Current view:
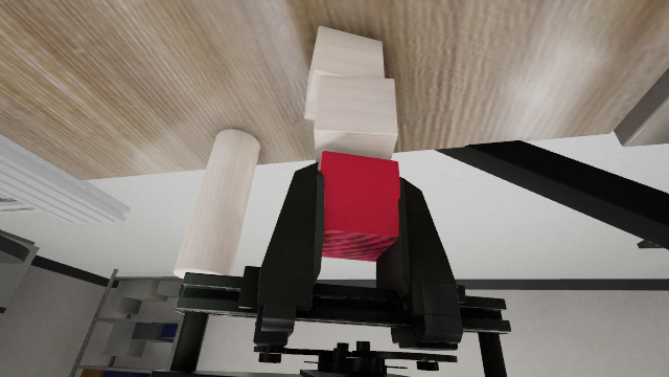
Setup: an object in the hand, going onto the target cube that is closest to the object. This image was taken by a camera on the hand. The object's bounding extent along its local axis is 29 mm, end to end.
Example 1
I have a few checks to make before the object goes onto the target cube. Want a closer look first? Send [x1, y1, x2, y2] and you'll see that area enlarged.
[250, 100, 440, 290]
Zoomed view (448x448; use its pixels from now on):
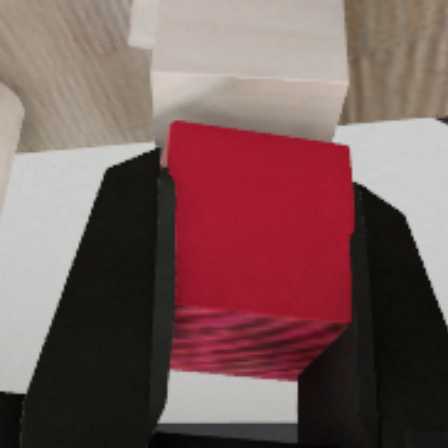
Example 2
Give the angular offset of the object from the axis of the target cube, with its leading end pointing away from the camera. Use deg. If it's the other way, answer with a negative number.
-1
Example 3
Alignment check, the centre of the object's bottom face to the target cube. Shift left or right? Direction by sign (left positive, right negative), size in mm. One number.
-0.1
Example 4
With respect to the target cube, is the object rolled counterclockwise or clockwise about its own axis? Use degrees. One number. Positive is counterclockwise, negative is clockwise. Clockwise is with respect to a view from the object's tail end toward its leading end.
-10
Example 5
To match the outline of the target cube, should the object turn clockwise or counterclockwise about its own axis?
Counterclockwise
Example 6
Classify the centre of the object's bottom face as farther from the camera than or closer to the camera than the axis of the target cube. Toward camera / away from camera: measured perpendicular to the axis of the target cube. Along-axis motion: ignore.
Farther
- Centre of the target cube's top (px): [243, 138]
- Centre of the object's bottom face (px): [241, 180]
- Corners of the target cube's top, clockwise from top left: [148, 74], [351, 83], [320, 190], [156, 182]
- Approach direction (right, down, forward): [0.05, -0.86, 0.51]
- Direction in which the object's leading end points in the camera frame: [0.04, -0.87, 0.49]
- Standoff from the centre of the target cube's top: 4.5 mm
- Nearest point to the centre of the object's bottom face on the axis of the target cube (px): [242, 160]
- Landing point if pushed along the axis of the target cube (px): [242, 158]
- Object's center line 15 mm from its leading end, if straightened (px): [239, 259]
